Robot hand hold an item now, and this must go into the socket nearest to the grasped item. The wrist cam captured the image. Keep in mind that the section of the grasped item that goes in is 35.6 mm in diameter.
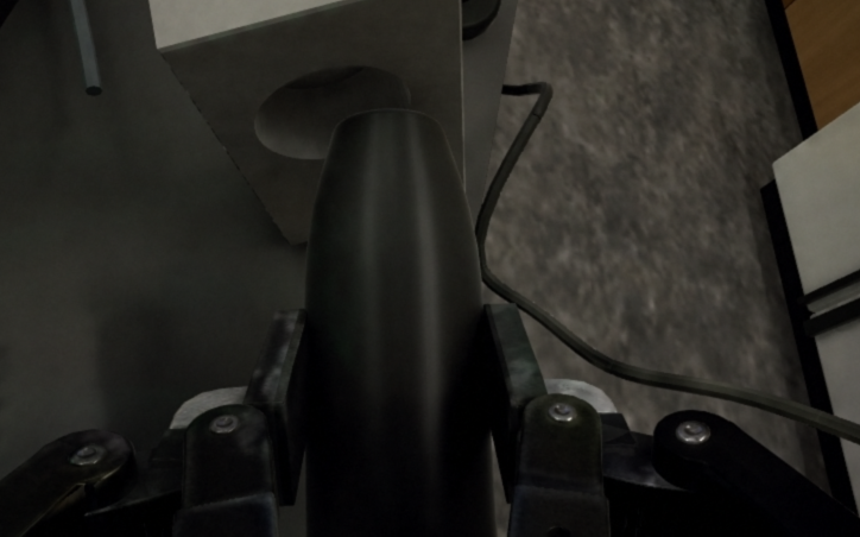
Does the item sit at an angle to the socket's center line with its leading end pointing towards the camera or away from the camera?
towards
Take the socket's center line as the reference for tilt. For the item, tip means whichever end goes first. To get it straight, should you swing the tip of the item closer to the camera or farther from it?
farther
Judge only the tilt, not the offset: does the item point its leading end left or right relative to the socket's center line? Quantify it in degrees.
13 deg right
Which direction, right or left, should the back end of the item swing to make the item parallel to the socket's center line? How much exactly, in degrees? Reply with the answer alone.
13 deg right
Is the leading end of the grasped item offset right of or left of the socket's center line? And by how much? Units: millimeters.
11 mm right
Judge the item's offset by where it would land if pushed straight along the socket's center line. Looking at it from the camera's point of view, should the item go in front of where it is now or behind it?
behind
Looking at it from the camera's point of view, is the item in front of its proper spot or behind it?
front
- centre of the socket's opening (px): (334, 116)
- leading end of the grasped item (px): (388, 126)
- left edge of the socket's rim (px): (257, 137)
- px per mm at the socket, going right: 4.3
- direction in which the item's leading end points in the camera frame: [-0.05, -0.98, 0.19]
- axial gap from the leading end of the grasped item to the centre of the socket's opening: 7 mm
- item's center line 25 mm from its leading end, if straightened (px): (416, 222)
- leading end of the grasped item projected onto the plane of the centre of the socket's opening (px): (380, 100)
